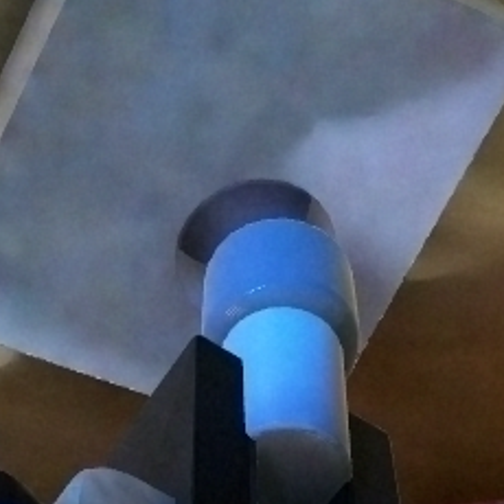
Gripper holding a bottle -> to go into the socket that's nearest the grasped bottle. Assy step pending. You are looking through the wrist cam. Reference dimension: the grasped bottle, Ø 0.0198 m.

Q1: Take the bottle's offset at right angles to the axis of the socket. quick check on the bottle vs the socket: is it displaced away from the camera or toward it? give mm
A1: toward the camera, 10.6 mm
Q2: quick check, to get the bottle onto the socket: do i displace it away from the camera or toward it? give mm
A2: away from the camera, 10.6 mm
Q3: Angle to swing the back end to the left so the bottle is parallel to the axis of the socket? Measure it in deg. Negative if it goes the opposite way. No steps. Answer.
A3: -10
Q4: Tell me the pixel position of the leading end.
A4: (278,279)
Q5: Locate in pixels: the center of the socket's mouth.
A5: (256,254)
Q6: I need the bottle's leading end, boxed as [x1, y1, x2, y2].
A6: [204, 214, 352, 342]
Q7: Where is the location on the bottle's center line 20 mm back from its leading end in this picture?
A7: (281,363)
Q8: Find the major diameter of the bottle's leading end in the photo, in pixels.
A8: 148 px
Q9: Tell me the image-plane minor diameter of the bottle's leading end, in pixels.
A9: 127 px
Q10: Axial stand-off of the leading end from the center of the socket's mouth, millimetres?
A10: 28.5 mm
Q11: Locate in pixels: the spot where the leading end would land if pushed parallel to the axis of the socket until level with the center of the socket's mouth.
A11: (244,192)
